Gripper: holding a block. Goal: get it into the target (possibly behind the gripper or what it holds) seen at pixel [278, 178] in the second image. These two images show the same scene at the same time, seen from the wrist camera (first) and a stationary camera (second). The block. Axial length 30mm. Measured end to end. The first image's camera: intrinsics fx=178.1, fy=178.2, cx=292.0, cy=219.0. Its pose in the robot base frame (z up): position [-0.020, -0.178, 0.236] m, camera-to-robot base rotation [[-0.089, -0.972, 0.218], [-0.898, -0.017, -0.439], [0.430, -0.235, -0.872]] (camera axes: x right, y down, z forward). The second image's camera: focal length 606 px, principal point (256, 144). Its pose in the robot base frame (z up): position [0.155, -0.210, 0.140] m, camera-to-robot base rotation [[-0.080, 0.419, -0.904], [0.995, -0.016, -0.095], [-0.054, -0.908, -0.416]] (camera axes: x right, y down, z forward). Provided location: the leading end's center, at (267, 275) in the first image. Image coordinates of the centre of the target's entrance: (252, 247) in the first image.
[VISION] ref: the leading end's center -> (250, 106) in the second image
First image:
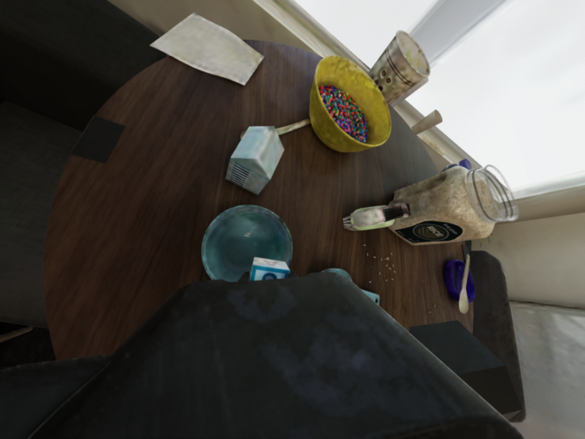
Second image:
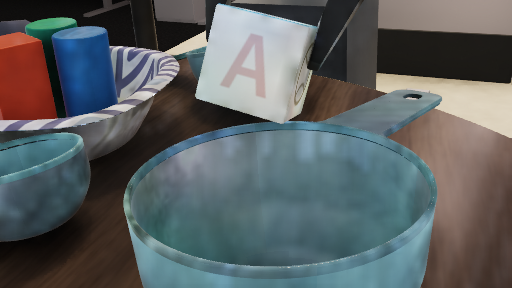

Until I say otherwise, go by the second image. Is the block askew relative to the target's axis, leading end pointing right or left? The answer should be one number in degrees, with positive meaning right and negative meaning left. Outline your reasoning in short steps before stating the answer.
Leading end at (250, 106)
30 mm back along its center line: (273, 16)
If it were straight, that would be at (244, 16)
The difference has a component of 28.4 px right
At about 3.18 px/mm, that's 28.4 / 3.18 = 8.9 mm
Its back end leans asin(8.9 / 30) = 17° that way, so its leading end points left
Final answer: -17

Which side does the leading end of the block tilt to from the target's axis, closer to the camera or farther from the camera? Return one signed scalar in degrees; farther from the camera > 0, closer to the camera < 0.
-12

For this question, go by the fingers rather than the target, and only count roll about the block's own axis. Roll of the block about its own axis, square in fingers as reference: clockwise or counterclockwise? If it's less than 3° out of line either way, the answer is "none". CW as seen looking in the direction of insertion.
clockwise

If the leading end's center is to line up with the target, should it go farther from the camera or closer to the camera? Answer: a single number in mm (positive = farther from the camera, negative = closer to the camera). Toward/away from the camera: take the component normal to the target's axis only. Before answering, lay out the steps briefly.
The second image: leading end at (250, 106), target at (278, 178)
The first image: leading end at (267, 275), target at (252, 247)
Let g be the gap along the axis, d the offset away from the second image's camera, and s the offset to the right in the second image
s ≈ -7.6 mm
In the second image it looks 24.0 mm out along the axis: 0.88 g + 0.47 d + 0.01 s = 24.0
In the first image it looks 29.3 mm across the axis (down is positive): 0.97 d - 0.26 s = 29.3
Solving: g = 12.3 mm, d = 28.2 mm
Final answer: -28.2

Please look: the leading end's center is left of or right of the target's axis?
left

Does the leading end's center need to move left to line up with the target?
no
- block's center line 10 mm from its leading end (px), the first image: (267, 278)
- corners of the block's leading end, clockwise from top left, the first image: (254, 256), (285, 261), (279, 292), (248, 289)
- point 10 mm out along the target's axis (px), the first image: (254, 246)
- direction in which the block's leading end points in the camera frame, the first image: [-0.17, 0.01, 0.99]
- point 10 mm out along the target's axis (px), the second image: (277, 147)
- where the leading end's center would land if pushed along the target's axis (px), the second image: (252, 140)
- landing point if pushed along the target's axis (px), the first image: (263, 274)
